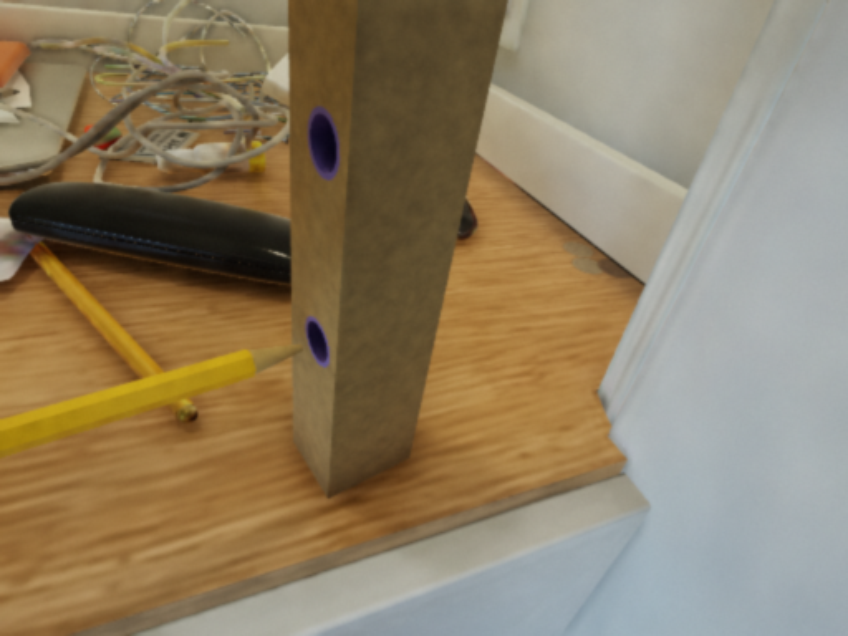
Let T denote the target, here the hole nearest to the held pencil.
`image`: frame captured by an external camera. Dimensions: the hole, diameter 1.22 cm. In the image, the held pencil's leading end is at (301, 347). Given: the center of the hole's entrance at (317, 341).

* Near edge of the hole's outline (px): (324, 339)
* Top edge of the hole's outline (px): (310, 320)
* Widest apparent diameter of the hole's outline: 44 px
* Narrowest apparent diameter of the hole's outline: 15 px
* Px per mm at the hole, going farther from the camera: 1.3
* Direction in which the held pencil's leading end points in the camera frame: [0.79, -0.25, 0.56]
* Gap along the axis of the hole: 3.9 mm
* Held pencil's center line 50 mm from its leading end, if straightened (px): (97, 411)
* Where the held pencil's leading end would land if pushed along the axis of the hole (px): (314, 343)
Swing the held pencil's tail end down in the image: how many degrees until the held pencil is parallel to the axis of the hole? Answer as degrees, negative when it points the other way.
1
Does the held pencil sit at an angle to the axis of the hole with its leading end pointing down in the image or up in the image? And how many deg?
Down, 1°
